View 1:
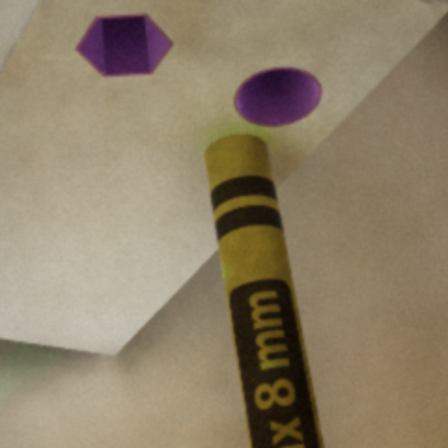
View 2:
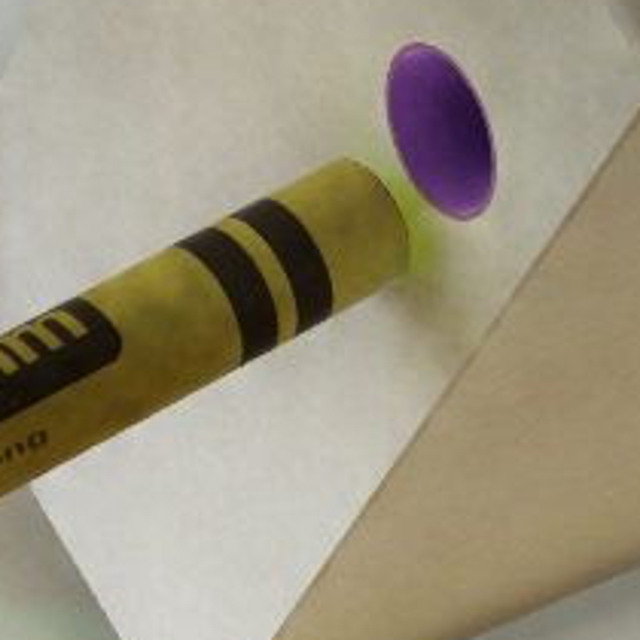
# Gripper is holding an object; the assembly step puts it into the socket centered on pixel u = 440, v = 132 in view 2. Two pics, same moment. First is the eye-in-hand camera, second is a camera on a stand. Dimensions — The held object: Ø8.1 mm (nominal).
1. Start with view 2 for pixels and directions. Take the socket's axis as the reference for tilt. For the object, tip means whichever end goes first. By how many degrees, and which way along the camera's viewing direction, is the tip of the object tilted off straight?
3.0° toward the camera

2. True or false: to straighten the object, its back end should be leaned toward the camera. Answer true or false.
true

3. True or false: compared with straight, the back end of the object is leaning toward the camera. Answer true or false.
false

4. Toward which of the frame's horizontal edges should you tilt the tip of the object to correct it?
Toward the bottom edge

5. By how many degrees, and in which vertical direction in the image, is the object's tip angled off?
6.9° up

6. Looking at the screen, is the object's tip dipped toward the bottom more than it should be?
No

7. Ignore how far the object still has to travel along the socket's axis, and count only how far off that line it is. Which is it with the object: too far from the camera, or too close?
Too far from the camera, 9.1 mm.

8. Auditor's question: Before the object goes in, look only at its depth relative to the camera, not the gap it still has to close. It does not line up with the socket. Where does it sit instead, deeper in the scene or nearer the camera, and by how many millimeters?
Deeper in the scene, 9.1 mm

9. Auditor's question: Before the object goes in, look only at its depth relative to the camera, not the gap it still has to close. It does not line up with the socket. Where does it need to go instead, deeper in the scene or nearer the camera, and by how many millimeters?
Nearer the camera, 9.1 mm

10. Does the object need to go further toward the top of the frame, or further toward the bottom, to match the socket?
Further toward the top

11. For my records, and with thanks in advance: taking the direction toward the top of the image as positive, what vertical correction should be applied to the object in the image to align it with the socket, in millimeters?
+3.3 mm
